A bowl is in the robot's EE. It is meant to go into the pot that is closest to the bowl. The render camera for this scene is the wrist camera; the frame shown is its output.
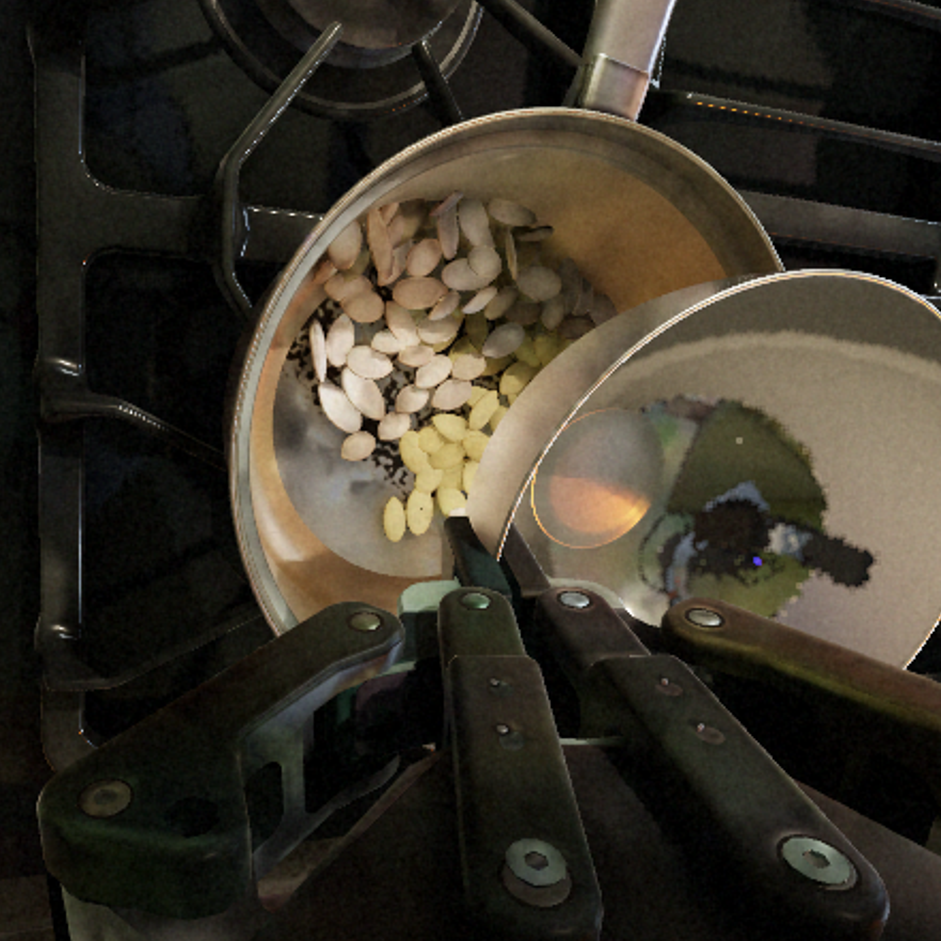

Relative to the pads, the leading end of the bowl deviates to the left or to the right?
Left
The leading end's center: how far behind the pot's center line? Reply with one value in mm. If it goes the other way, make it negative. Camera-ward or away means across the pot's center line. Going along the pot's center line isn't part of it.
11
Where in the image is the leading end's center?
(597, 479)
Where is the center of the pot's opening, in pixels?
(550, 458)
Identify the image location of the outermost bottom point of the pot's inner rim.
(449, 744)
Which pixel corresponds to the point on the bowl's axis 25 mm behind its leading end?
(653, 512)
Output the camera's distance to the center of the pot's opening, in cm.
23.0 cm
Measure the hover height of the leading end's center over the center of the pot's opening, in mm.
9
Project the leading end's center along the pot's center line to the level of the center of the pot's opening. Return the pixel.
(578, 473)
